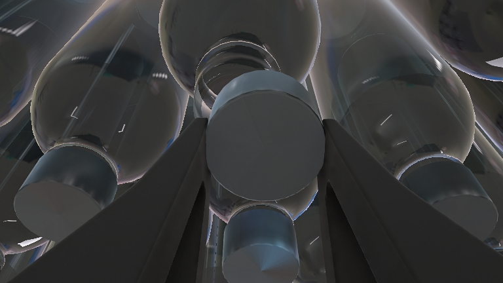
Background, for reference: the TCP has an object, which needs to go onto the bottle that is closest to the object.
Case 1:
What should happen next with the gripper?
Tilt the object's rear end 11° away from the viewer, pivoting on its leading end. Move the object 6.9 mm to the left. Then push it straight on.
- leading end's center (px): (263, 122)
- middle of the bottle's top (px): (237, 110)
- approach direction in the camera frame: [-0.01, -0.58, 0.82]
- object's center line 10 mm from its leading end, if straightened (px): (265, 144)
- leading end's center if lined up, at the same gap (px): (237, 122)
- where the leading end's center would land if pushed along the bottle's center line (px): (263, 110)
